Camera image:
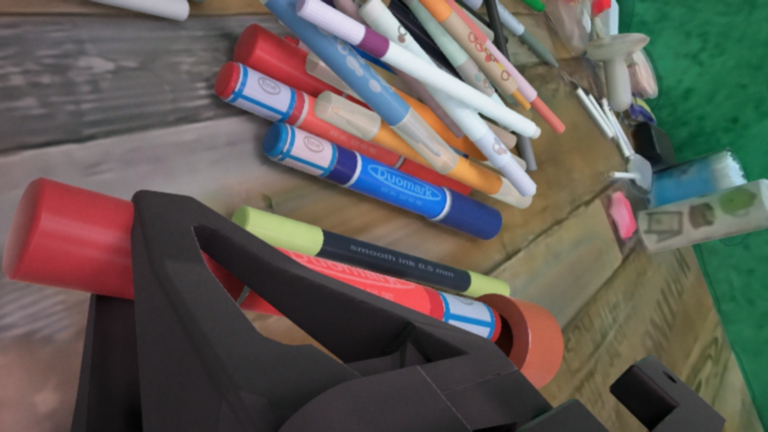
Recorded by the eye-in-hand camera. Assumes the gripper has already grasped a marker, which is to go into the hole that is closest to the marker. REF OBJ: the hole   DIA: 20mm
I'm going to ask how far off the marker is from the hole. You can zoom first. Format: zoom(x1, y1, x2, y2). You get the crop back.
zoom(410, 270, 560, 420)
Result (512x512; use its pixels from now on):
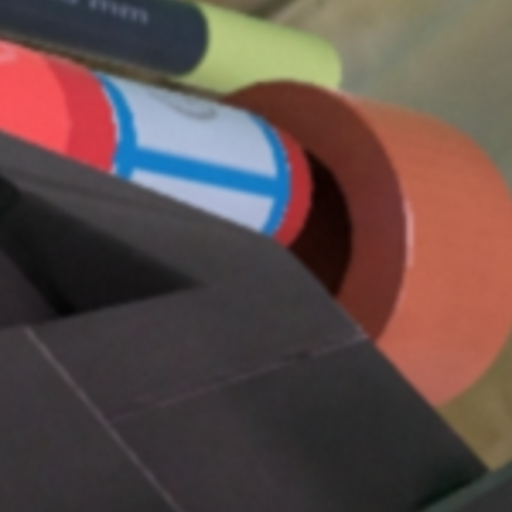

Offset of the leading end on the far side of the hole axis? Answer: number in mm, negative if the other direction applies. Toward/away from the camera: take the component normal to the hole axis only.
-0.1

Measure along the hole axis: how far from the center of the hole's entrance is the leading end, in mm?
2.8 mm

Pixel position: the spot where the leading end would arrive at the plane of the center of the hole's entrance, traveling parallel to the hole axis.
x=276, y=195

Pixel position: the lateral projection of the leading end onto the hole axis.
x=253, y=235

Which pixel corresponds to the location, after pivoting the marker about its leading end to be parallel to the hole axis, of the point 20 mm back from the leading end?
x=138, y=169

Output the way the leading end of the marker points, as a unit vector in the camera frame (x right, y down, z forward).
[0.71, 0.25, 0.65]

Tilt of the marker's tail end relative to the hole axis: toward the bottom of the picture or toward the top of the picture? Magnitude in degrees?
Up, 1°

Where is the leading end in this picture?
x=260, y=192

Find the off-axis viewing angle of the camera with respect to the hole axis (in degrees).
36°

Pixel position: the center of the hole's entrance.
x=269, y=238

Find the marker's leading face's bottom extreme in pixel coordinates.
x=250, y=260
